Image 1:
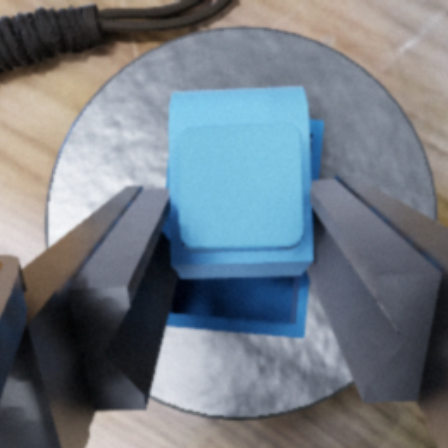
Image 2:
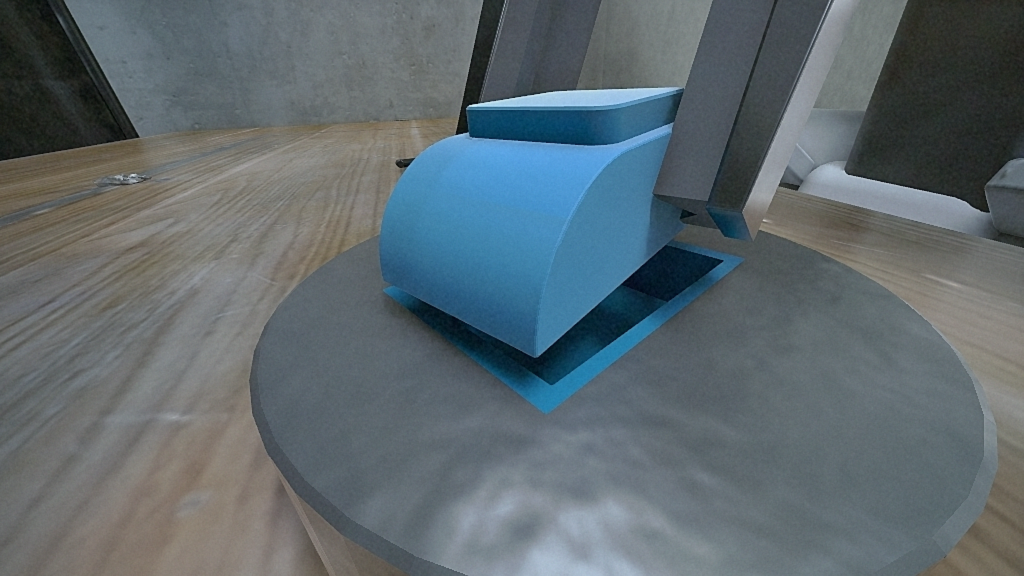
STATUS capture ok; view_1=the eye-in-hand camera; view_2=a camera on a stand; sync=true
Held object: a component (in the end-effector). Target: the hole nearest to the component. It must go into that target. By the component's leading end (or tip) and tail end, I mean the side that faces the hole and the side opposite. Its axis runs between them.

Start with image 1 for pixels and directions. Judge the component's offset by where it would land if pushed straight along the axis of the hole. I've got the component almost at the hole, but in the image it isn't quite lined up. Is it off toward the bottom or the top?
top
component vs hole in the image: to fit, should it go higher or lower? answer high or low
low
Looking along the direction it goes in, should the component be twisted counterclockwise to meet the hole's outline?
No.
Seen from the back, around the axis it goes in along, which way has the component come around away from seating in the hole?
Counterclockwise
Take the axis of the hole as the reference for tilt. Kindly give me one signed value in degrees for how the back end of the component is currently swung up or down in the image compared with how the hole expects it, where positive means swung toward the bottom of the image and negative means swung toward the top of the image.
-3°
